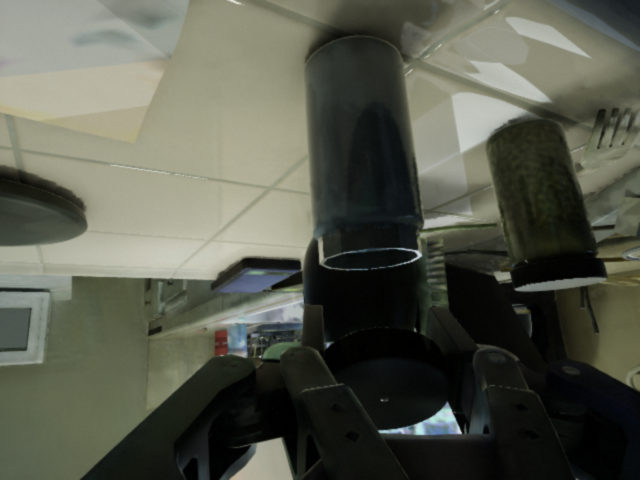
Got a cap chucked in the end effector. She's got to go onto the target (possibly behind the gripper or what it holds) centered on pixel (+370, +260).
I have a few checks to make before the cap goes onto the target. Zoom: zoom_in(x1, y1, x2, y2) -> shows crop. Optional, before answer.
zoom_in(250, 190, 490, 430)
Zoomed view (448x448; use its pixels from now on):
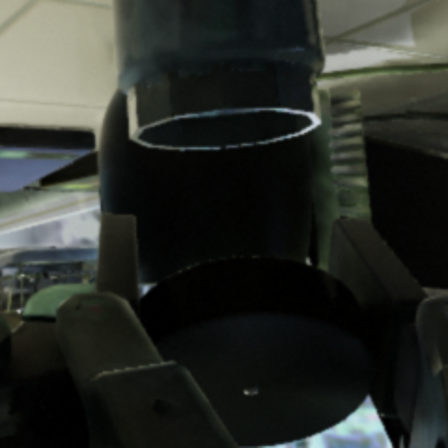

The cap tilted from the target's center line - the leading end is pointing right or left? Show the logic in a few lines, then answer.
Leading end at (243, 330)
10 mm back along its center line: (249, 377)
If it were straight, that would be at (248, 385)
The difference has a component of 1.7 px right
At about 5.49 px/mm, that's 1.7 / 5.49 = 0.3 mm
Its back end leans asin(0.3 / 10) = 2° that way, so its leading end points left
Answer: left

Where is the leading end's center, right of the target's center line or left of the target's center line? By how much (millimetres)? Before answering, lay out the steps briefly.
Leading end at (243, 330), target at (225, 131)
Gap along the axis ≈ 38.5 mm
Pushed straight on, it lands at (224, 132)
Its miss has a component of 0.9 px left
Scale that way ≈ 4.98 px/mm
Offset = 0.9 / 4.98 = 0.2 mm
Answer: left, 0.2 mm

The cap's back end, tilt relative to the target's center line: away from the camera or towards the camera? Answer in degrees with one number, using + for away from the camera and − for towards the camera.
-37

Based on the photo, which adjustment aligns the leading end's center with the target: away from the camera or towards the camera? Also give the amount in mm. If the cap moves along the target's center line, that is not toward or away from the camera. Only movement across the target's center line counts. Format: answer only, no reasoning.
towards, 0.8 mm

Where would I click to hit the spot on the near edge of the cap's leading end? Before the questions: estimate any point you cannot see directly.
(232, 255)

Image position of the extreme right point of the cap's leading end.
(361, 319)

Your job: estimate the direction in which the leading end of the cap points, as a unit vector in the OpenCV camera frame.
[0.00, -0.63, 0.78]

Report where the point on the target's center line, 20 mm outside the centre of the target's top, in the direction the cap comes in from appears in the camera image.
(234, 231)

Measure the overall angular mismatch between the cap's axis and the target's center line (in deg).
37°
